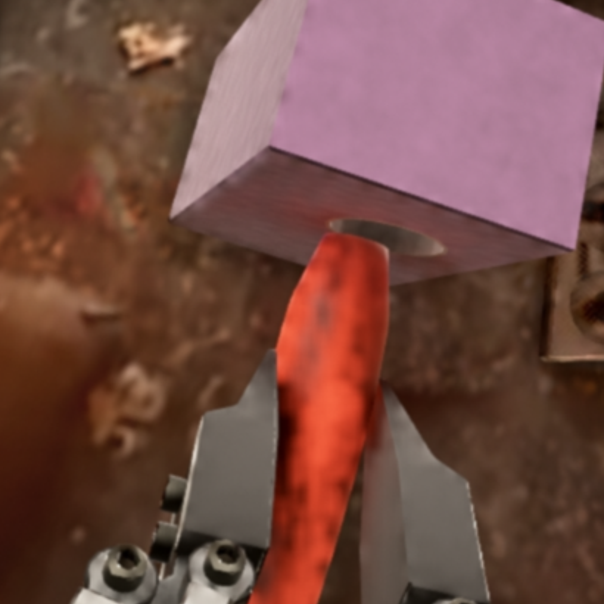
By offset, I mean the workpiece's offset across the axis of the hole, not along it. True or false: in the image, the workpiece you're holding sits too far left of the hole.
True
